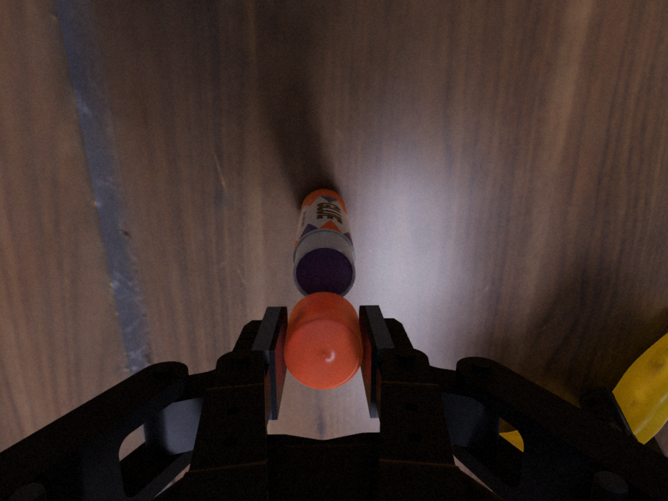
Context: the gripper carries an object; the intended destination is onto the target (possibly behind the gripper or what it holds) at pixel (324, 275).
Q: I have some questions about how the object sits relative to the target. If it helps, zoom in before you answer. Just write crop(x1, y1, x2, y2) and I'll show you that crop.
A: crop(230, 210, 420, 400)
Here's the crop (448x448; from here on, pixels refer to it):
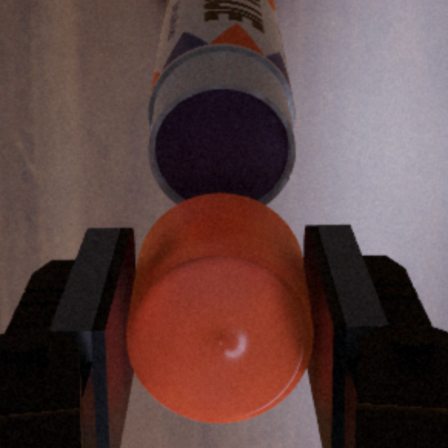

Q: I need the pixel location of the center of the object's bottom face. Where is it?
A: (220, 272)

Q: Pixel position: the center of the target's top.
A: (222, 153)

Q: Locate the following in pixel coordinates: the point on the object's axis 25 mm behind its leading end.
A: (219, 342)

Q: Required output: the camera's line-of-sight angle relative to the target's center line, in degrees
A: 23.9 degrees

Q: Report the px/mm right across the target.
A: 6.0

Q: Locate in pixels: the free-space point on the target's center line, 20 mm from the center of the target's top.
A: (222, 207)

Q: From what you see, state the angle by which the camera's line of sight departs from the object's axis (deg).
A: 22.4 degrees

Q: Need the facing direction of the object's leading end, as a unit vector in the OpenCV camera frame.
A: [-0.02, -0.22, 0.98]

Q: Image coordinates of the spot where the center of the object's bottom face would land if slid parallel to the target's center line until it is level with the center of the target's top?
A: (220, 236)

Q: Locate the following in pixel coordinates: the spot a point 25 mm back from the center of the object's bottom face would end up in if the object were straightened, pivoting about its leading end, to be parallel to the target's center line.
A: (221, 364)

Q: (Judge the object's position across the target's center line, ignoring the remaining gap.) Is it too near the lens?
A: No

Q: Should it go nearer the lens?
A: Yes

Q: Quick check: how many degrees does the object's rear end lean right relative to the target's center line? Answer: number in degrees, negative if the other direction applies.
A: -0.4

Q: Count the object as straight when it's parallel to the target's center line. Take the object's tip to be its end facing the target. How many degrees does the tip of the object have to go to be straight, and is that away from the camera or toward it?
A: 8.2°, toward the camera
